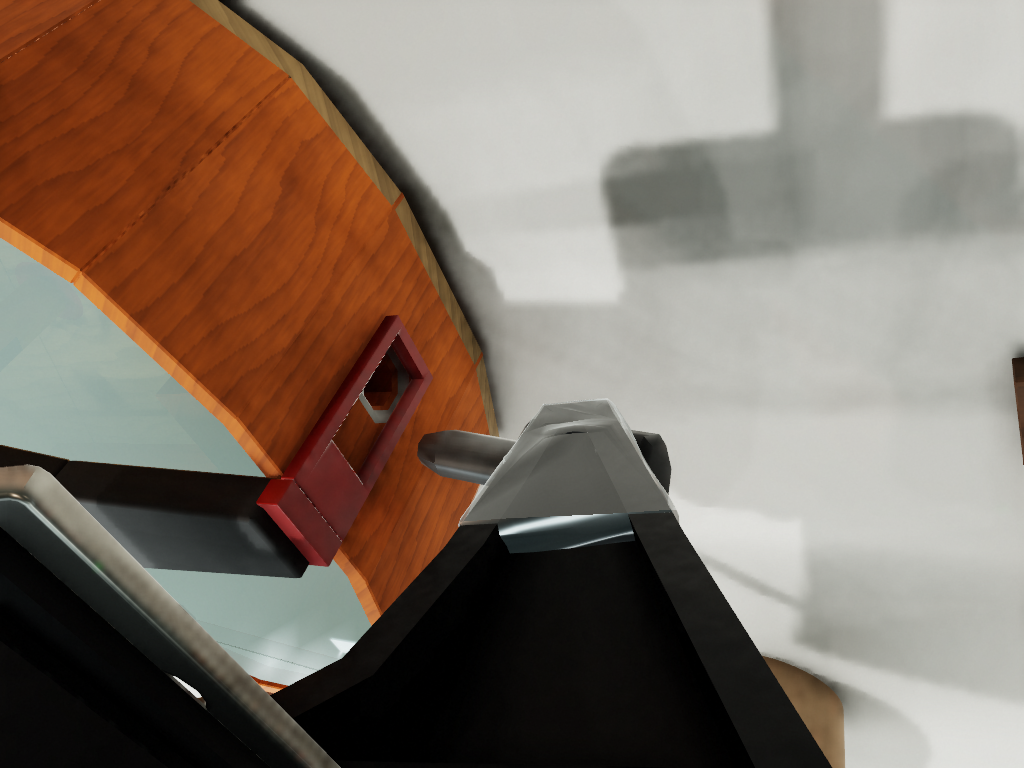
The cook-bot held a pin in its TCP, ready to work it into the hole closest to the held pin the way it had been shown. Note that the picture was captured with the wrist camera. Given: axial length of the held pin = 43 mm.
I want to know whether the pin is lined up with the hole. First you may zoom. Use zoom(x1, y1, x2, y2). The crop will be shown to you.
zoom(220, 250, 580, 610)
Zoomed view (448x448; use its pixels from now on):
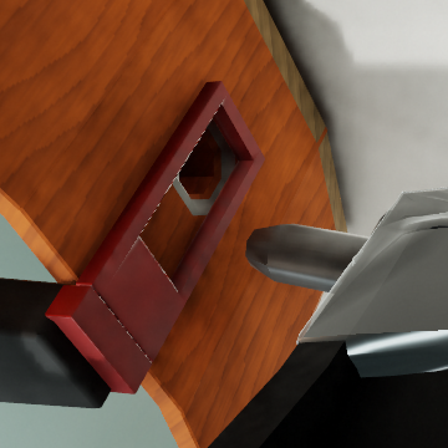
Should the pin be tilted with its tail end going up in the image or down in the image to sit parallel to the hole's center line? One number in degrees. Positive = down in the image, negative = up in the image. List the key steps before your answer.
Leading end at (255, 246)
10 mm back along its center line: (314, 257)
If it were straight, that would be at (315, 247)
The difference has a component of 10.9 px down in the image
At about 7.25 px/mm, that's 10.9 / 7.25 = 1.5 mm
Its tail end leans asin(1.5 / 10) = 9° that way, so its leading end points up in the image
Answer: -9
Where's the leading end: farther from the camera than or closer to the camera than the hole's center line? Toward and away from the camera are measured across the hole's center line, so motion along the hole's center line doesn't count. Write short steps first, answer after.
Leading end at (255, 246), hole at (200, 196)
Gap along the axis ≈ 4.8 mm
Pushed straight in, it lands at (227, 246)
Its miss has a component of 27.3 px farther from the camera
Scale that way ≈ 4.23 px/mm
Offset = 27.3 / 4.23 = 6.5 mm
Answer: farther
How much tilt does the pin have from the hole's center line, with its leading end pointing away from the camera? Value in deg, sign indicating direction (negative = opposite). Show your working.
If it were straight, the pin would be seen about 56° from end-on
It's seen about 56° from end-on
Its tail end leans 56 - 56 = 0°
Answer: 0
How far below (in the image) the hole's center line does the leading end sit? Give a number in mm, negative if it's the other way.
7.2
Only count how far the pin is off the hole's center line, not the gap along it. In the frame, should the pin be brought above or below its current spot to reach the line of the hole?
Above
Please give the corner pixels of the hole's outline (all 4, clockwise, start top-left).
(220, 111), (249, 161), (179, 288), (142, 237)
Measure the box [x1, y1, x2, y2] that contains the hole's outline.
[142, 111, 249, 288]
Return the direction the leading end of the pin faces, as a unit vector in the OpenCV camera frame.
[-0.87, -0.12, 0.48]
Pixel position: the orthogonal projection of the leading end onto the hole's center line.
(228, 195)
